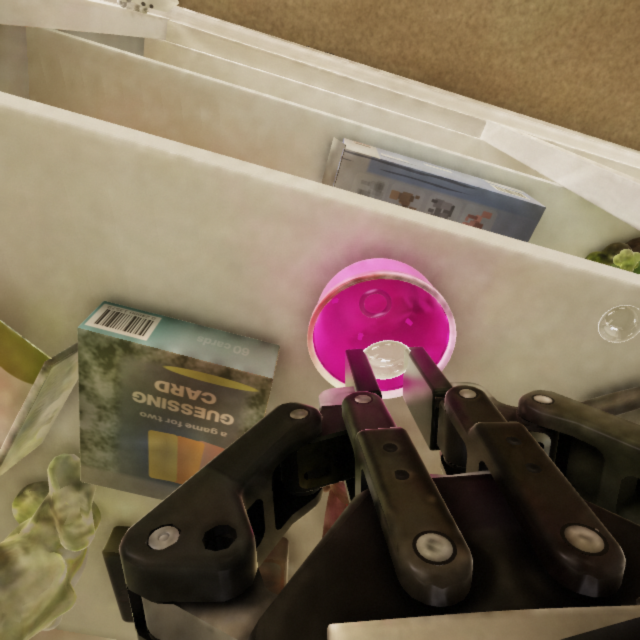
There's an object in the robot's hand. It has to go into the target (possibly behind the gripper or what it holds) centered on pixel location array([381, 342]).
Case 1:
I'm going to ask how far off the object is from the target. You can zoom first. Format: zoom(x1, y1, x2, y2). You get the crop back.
zoom(290, 230, 520, 460)
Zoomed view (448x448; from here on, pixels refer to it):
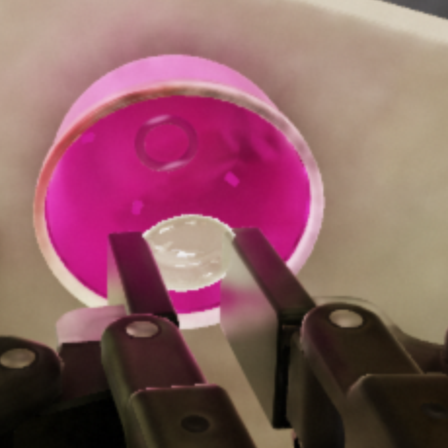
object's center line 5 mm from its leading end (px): (187, 261)
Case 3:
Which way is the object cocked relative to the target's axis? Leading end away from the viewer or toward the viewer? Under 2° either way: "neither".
toward
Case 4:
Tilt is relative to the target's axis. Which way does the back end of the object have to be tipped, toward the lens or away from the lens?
Toward the lens
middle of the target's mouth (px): (177, 219)
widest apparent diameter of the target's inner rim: 271 px
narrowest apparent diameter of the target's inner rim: 225 px
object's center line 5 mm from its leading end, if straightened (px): (186, 255)
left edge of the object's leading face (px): (136, 248)
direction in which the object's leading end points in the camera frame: [-0.06, -0.74, 0.67]
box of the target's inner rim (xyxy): [43, 97, 314, 323]
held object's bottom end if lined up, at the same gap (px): (180, 241)
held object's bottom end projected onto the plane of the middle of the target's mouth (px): (180, 217)
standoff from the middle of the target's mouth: 8 mm
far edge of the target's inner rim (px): (193, 323)
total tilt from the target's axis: 18°
